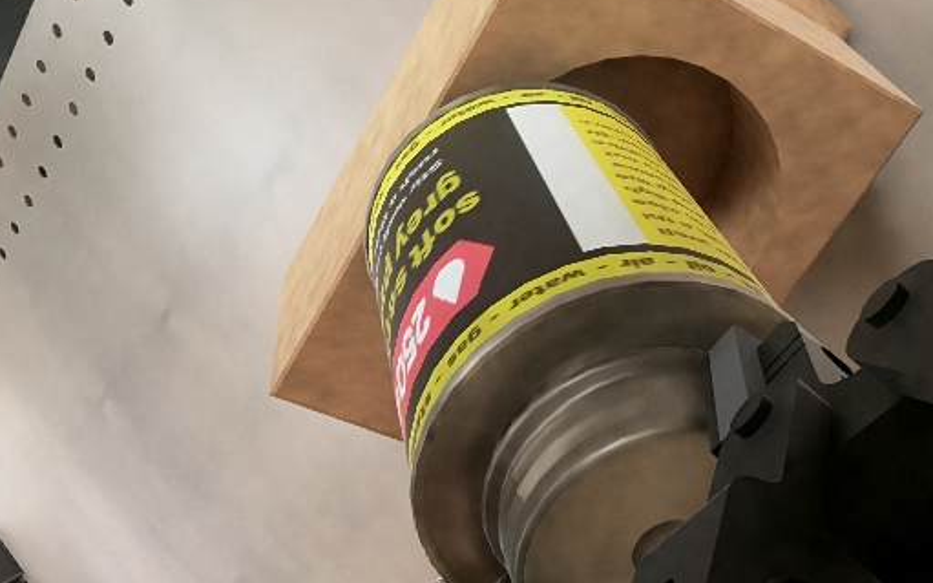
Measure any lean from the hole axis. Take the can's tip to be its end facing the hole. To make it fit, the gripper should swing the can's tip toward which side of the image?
Right
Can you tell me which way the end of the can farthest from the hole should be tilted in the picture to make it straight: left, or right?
Left
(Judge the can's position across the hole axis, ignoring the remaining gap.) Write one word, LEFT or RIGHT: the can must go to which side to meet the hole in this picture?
RIGHT
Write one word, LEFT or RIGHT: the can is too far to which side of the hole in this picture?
LEFT
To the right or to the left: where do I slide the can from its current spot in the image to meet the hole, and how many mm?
To the right, 23.2 mm
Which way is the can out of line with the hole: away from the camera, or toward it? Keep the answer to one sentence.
It is out of line toward the camera.
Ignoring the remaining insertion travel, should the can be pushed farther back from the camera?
Yes.
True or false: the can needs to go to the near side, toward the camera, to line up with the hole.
False
